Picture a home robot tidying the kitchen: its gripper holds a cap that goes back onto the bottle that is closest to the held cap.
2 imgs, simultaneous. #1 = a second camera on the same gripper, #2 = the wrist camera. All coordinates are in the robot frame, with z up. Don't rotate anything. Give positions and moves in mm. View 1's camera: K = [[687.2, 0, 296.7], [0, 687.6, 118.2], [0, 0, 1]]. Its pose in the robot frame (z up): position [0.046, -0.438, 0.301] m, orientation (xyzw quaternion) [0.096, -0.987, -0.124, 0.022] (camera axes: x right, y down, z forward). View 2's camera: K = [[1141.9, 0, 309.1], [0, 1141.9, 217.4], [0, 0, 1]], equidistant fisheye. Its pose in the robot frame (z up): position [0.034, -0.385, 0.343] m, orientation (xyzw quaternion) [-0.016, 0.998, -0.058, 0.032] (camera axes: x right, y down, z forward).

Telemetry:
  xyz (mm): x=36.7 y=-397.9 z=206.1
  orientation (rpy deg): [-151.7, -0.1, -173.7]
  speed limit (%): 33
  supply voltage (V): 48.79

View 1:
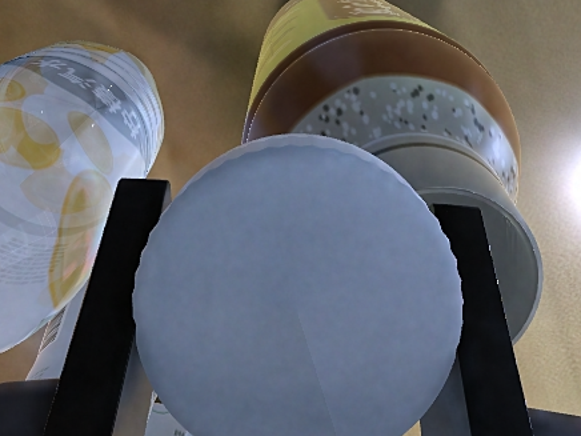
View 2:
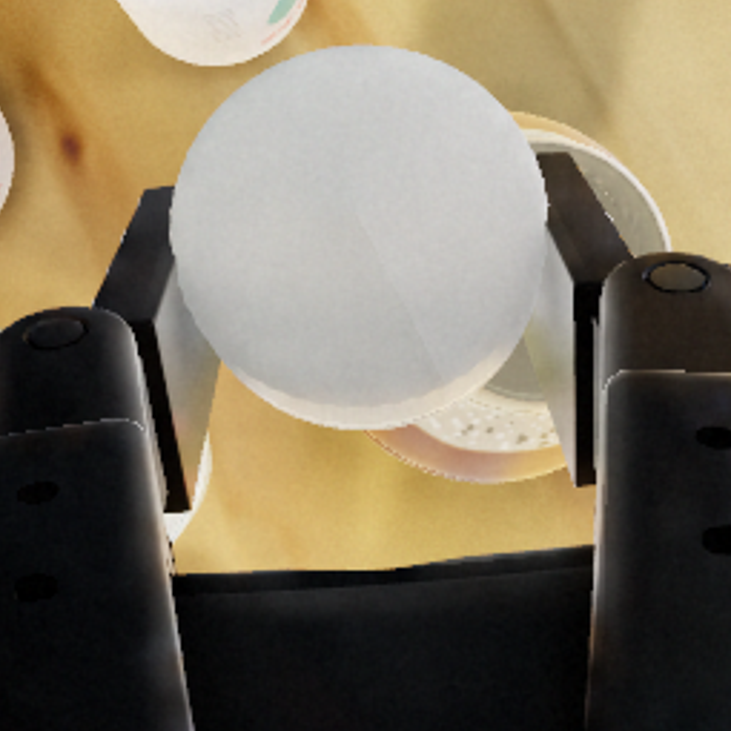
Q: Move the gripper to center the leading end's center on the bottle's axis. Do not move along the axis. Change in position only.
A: x=-20.7 y=0.5 z=0.0
